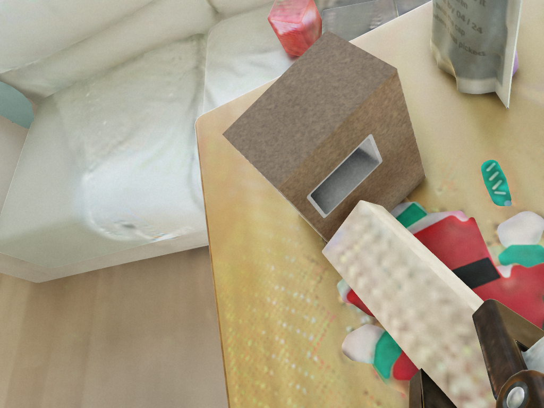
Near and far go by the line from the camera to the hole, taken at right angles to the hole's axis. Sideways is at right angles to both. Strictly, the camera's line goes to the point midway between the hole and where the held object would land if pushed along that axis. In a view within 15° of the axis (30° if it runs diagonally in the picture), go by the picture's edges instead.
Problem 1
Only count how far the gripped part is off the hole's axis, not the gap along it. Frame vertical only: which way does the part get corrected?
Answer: Toward the top
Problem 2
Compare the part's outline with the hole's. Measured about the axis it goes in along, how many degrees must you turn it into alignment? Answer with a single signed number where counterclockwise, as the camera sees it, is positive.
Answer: -22.7 degrees
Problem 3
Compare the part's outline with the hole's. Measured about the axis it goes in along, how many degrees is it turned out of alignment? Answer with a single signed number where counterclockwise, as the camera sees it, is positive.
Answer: +22.7 degrees
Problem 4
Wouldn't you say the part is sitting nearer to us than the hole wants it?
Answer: No
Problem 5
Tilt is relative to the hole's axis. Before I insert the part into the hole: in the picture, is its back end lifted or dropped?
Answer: Dropped
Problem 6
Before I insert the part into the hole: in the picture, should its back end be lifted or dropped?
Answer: Lifted
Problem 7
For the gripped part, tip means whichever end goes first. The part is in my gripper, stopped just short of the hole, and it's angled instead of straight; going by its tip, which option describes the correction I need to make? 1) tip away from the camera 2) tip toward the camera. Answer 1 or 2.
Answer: 2
